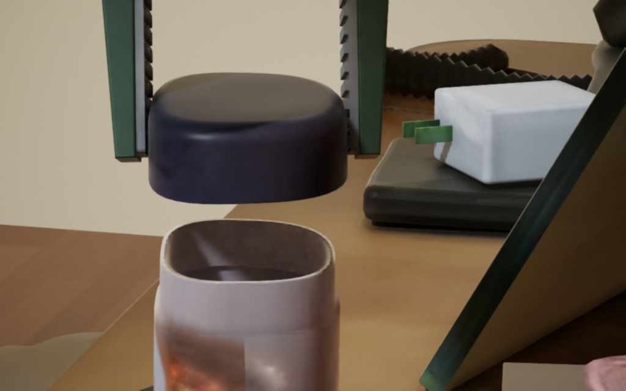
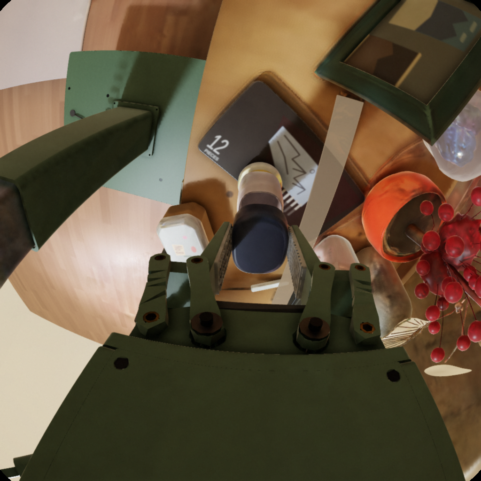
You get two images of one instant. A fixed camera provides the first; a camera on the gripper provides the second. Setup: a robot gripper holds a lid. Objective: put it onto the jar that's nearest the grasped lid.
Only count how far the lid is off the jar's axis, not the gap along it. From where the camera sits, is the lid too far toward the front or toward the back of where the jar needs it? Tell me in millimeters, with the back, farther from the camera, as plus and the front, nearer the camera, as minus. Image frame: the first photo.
-4.2 mm
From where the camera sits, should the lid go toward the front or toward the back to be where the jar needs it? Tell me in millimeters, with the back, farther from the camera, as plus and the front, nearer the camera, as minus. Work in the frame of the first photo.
+4.2 mm
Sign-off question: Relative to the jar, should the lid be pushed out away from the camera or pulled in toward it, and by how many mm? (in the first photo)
Out away from the camera, 4.2 mm
